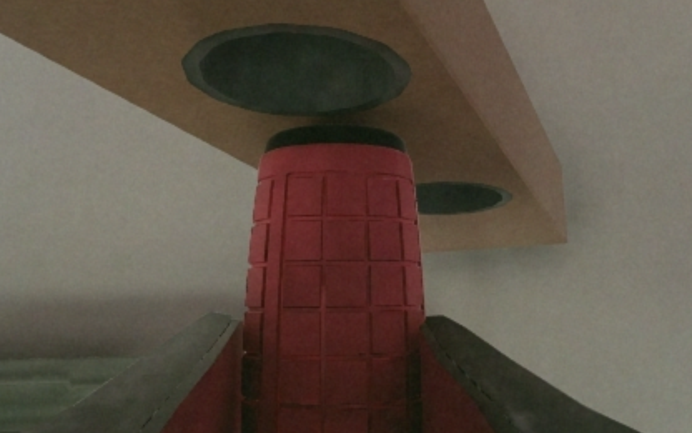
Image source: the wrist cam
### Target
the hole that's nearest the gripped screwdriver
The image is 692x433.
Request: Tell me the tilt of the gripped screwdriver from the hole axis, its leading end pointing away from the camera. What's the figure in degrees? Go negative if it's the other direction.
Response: -7
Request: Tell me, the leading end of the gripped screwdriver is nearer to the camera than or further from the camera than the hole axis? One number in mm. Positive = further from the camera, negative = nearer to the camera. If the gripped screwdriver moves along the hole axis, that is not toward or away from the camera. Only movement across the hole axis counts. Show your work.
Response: Leading end at x=336, y=131, hole at x=298, y=76
Gap along the axis ≈ 2.9 mm
Pushed straight in, it lands at x=336, y=109
Its miss has a component of 31.5 px further from the camera
Scale that way ≈ 3.11 px/mm
Offset = 31.5 / 3.11 = 10.1 mm
Final answer: 10.1
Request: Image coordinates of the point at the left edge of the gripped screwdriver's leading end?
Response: x=267, y=130
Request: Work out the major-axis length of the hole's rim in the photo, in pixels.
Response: 195 px
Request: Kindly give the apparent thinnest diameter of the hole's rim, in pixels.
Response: 78 px
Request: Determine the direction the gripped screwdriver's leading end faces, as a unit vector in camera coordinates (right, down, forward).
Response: [-0.01, -0.98, 0.20]
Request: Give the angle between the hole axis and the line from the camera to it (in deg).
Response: 66°
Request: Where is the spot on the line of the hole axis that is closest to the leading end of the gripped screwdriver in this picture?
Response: x=297, y=100
